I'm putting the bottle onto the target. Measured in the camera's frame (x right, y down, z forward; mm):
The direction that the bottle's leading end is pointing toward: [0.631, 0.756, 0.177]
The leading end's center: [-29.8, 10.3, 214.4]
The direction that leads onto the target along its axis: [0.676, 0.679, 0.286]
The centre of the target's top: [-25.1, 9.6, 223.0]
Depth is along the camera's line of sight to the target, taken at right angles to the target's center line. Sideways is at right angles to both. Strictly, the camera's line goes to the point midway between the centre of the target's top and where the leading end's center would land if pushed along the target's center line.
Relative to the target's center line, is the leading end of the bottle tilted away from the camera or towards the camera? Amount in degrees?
Towards, 6°
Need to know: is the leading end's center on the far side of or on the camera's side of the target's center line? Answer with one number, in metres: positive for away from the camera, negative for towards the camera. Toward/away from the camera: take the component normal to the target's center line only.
-0.007
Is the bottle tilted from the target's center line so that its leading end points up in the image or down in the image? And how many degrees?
Down, 6°
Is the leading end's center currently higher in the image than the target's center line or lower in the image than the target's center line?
Lower
